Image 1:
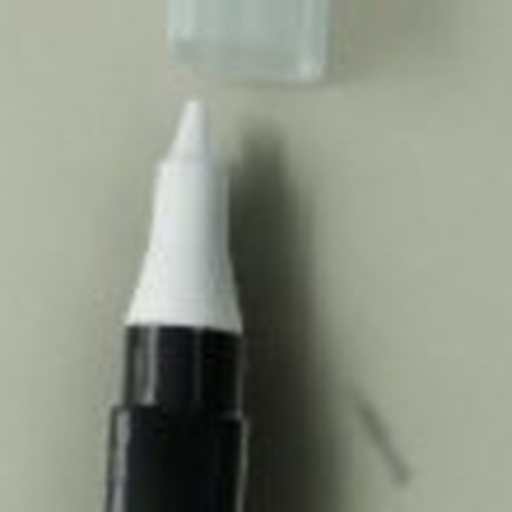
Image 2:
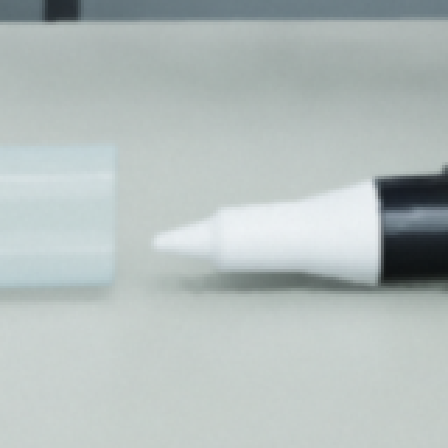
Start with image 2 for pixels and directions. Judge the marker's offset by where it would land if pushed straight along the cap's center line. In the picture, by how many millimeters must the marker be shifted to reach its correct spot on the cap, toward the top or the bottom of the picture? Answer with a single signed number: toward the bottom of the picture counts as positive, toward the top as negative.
-2 mm
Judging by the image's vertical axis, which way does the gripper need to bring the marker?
Up
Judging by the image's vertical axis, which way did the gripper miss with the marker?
Down
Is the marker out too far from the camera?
No
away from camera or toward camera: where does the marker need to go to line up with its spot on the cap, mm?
away from camera, 3 mm
